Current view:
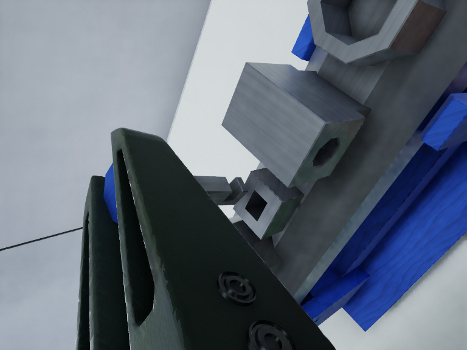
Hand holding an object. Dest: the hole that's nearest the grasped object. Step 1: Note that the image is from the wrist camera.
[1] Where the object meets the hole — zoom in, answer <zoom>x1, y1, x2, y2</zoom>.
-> <zoom>170, 120, 280, 230</zoom>
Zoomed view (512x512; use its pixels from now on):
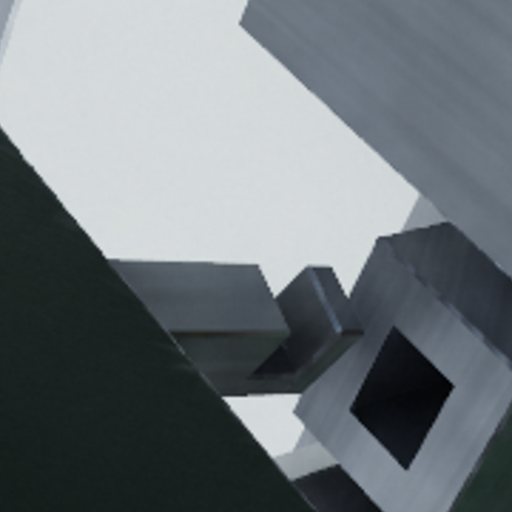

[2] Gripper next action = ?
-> Swing the object's back end 11 degrees down in the image, pivoting on its leading end. Roll it 15 degrees counterclockwise, as seen from its back end. Shift the object 6.4 mm down in the image and 0.8 mm toward the camera. Then guide it straight in.

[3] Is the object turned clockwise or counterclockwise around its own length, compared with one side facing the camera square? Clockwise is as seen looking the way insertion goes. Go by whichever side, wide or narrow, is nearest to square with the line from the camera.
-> Counterclockwise
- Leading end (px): [317, 330]
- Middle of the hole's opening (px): [400, 398]
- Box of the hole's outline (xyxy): [348, 323, 455, 472]
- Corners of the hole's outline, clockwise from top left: [392, 323], [455, 385], [407, 472], [348, 410]
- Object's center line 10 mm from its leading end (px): [208, 330]
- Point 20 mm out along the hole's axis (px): [189, 467]
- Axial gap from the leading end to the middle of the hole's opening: 5.0 mm
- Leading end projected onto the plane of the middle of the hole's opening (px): [366, 316]
